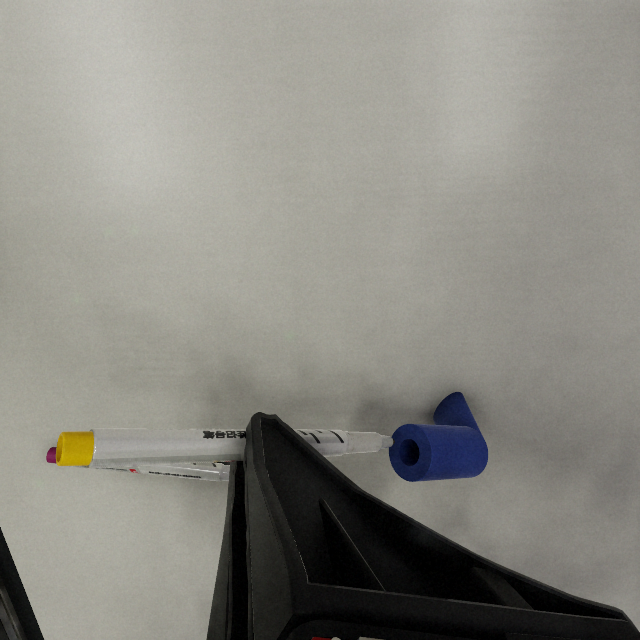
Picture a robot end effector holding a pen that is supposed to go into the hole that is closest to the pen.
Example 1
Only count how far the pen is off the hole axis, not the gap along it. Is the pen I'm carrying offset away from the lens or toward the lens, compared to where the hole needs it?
It's offset away from the lens.
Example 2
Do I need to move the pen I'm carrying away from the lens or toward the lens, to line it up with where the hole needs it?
I need to move it toward the lens.
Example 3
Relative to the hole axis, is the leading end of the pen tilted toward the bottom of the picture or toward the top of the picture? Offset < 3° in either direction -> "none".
none
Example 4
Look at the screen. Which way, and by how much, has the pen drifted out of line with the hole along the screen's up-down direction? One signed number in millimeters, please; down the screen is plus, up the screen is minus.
-5 mm
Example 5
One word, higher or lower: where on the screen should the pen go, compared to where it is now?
lower
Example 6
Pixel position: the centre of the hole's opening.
(409, 452)
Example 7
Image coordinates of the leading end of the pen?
(393, 441)
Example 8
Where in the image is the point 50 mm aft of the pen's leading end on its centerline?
(302, 443)
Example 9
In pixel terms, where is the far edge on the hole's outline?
(399, 452)
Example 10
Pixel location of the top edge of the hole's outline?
(408, 438)
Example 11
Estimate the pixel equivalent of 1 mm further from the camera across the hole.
1.8
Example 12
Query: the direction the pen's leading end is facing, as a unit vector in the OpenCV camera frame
[0.78, 0.15, 0.61]
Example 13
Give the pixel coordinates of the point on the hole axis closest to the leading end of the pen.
(405, 452)
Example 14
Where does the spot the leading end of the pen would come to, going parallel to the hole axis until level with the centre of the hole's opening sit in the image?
(397, 441)
